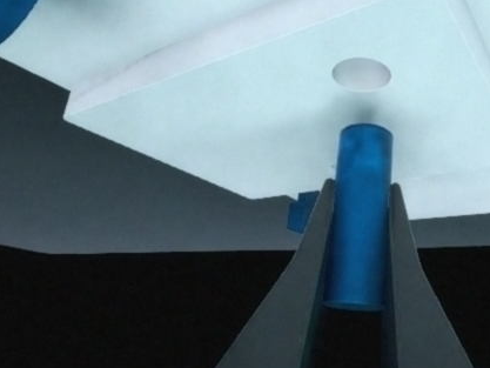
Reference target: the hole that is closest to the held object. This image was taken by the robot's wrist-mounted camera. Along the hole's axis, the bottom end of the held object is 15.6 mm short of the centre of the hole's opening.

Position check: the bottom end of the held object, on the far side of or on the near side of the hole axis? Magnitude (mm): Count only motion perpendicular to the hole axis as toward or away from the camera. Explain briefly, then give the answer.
Leading end at (366,136), hole at (361,76)
Gap along the axis ≈ 15.6 mm
Pushed straight in, it lands at (369,90)
Its miss has a component of 13.5 px to the far side
Scale that way ≈ 1.86 px/mm
Offset = 13.5 / 1.86 = 7.3 mm
=> 7.3 mm to the far side
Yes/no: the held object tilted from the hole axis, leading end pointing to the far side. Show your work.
Leading end at (366,136)
30 mm back along its center line: (359,233)
If it were straight, that would be at (360,234)
The difference has a component of 1.2 px to the near side
At about 0.84 px/mm, that's 1.2 / 0.84 = 1.4 mm
Its tail end leans asin(1.4 / 30) = 3° that way, so its leading end points to the far side
=> yes
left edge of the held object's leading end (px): (339,134)
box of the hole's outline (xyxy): [332, 58, 390, 91]
